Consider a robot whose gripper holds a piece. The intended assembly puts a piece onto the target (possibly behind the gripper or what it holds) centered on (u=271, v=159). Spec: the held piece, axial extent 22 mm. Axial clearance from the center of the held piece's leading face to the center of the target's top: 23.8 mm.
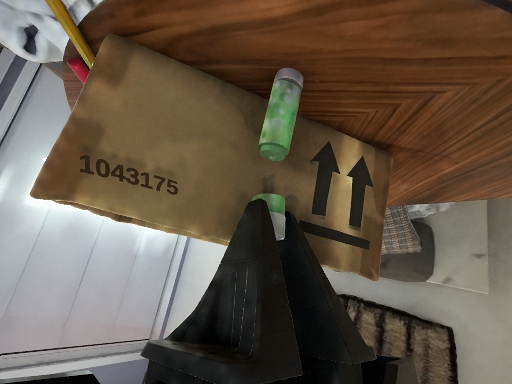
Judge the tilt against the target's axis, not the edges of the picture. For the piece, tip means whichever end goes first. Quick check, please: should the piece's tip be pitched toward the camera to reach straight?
Yes
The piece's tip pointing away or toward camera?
away
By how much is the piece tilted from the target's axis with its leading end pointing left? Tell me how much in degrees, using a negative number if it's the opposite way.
8.2
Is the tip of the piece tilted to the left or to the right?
The tip is tilted to the left.
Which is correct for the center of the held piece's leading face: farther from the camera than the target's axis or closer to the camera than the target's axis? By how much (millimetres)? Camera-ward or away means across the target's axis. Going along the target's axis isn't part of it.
2 mm farther
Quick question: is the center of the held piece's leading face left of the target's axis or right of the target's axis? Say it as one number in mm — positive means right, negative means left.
4
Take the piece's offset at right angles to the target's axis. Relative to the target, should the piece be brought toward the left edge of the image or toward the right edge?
It should be brought toward the left edge.
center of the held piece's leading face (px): (268, 199)
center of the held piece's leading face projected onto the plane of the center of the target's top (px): (276, 161)
